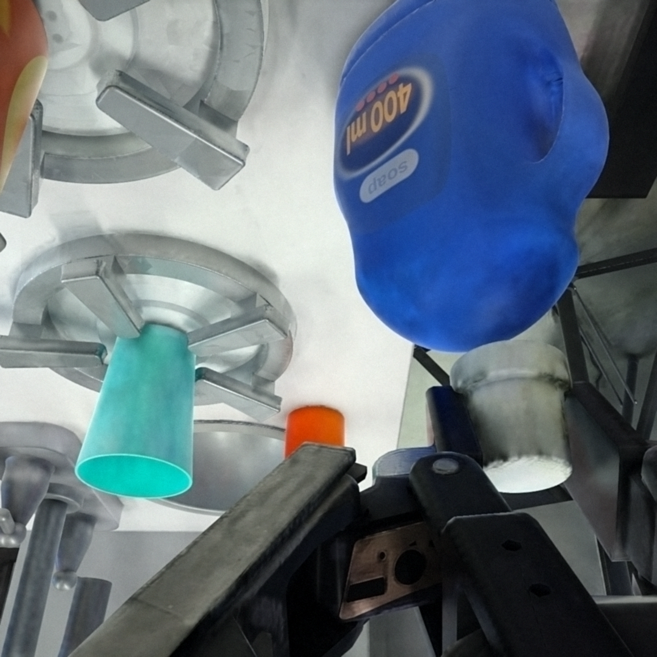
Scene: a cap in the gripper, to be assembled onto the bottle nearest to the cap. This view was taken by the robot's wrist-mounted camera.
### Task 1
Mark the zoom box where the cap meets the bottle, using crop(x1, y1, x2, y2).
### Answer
crop(340, 250, 630, 540)
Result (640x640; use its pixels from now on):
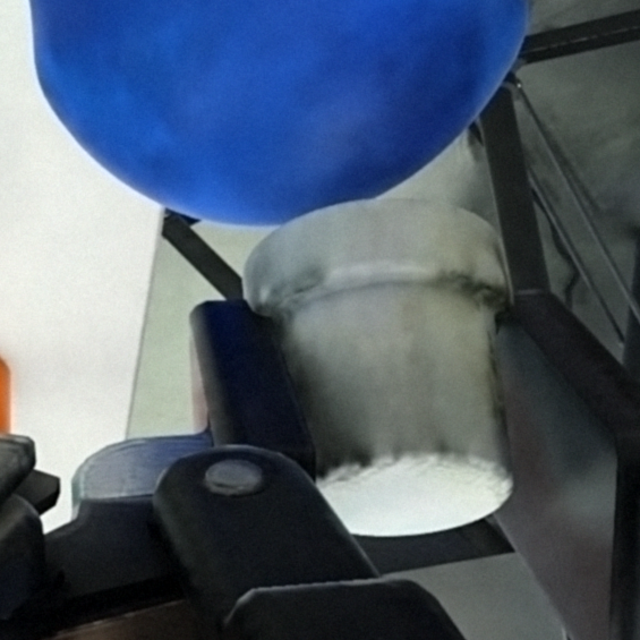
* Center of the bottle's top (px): (308, 188)
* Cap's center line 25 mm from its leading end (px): (405, 501)
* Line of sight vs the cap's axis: 60.9°
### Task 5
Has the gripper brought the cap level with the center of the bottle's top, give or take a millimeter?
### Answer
No
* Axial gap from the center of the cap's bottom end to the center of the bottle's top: 0.98 cm
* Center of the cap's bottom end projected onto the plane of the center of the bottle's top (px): (359, 181)
